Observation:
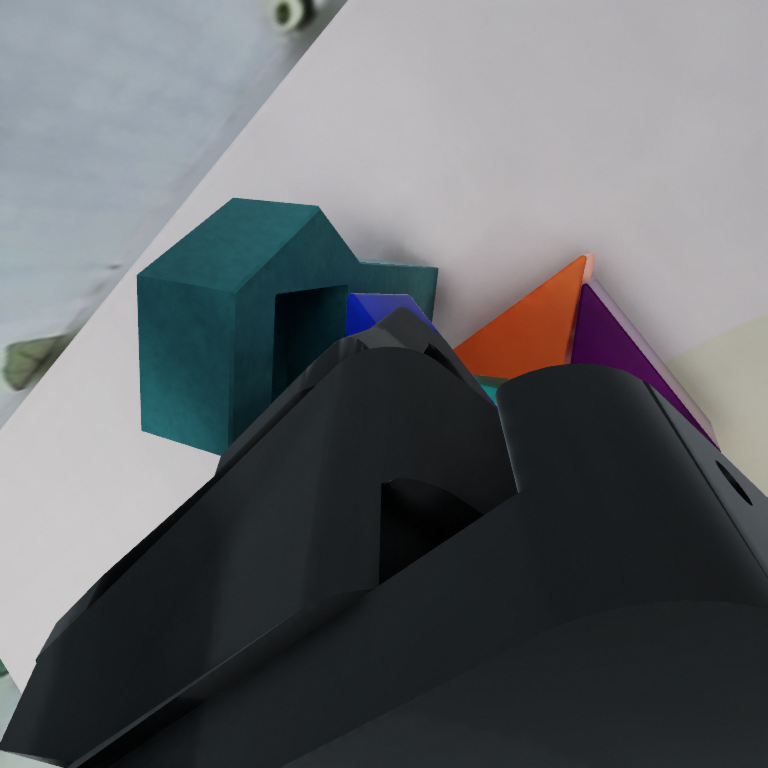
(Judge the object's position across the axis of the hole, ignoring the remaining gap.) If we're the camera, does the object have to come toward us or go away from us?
toward us

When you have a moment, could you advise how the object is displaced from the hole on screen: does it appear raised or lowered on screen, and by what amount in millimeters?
Raised, 3 mm

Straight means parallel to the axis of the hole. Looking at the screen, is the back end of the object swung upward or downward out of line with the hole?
upward

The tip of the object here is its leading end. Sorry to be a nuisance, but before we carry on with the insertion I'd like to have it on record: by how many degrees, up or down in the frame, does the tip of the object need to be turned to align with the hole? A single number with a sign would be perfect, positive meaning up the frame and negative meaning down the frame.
+4°

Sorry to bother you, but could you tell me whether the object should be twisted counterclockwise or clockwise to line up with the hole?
Counterclockwise

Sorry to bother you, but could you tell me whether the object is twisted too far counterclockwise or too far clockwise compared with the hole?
Clockwise

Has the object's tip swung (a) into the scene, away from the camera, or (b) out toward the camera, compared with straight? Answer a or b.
a
